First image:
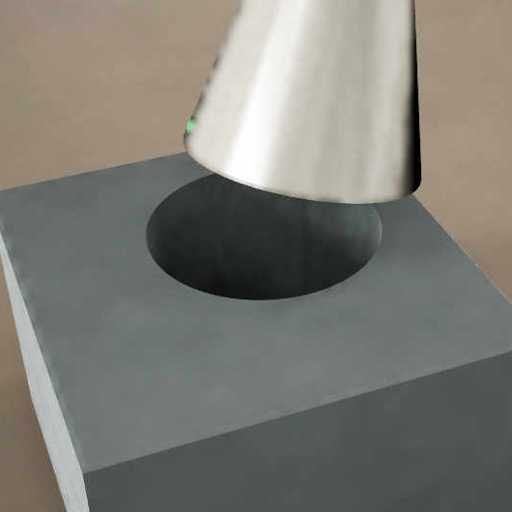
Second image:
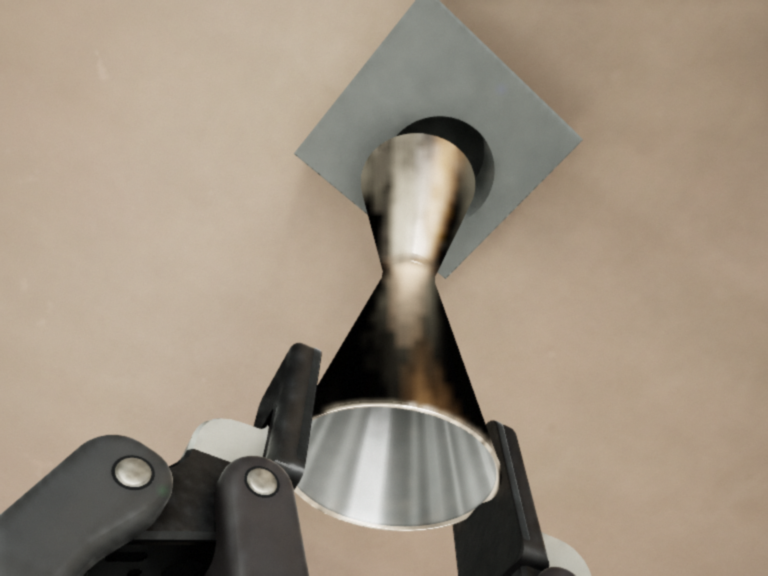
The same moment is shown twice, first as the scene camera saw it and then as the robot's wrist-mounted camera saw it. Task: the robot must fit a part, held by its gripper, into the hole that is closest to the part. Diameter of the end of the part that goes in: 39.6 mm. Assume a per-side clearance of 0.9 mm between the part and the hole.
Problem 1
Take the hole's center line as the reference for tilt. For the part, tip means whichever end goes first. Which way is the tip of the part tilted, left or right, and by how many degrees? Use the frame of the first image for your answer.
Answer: Left, 11 degrees
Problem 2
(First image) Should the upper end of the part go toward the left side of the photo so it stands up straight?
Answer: Yes
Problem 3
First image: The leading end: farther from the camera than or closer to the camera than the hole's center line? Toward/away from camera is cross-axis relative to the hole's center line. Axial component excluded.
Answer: closer
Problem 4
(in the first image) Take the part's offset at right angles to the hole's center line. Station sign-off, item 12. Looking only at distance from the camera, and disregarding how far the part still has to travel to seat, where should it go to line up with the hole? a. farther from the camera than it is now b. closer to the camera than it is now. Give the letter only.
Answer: a
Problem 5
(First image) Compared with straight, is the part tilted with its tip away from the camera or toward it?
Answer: It's tilted with its tip toward the camera.
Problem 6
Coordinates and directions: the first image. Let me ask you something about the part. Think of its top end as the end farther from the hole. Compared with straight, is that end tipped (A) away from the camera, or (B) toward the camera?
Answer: A
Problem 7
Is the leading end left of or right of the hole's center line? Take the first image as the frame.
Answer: right
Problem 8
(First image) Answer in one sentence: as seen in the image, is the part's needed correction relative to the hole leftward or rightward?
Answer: Its needed correction is leftward.
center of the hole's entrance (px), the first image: [263, 227]
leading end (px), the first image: [302, 159]
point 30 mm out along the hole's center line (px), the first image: [258, 71]
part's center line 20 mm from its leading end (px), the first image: [324, 38]
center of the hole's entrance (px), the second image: [438, 173]
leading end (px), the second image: [417, 184]
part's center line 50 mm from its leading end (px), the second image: [408, 276]
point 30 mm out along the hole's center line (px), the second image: [441, 195]
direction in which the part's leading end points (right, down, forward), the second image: [0.09, -0.65, 0.75]
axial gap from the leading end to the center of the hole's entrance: 16 mm
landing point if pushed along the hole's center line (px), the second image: [417, 174]
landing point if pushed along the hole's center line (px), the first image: [303, 238]
